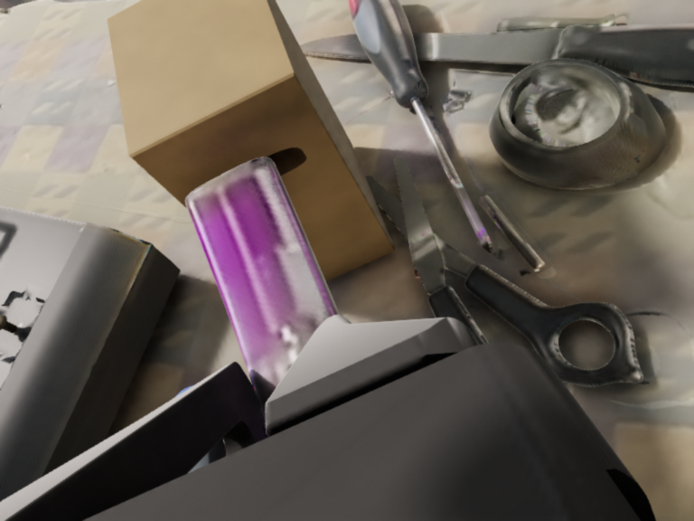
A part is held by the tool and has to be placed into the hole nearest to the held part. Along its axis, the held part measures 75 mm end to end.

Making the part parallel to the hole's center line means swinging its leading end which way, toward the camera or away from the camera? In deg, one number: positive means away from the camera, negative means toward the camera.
13

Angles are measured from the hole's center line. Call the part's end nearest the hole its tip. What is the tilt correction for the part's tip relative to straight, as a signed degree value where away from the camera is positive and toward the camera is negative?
+13°

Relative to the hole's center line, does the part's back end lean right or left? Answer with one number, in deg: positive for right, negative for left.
5
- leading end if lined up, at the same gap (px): (270, 202)
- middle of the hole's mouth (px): (261, 172)
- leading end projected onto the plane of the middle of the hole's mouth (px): (219, 147)
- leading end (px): (227, 178)

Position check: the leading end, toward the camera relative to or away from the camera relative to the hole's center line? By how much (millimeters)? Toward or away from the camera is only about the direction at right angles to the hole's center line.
13.1 mm toward

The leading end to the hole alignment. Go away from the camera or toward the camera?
away
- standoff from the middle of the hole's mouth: 10.4 mm
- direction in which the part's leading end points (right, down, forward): [-0.38, -0.88, 0.29]
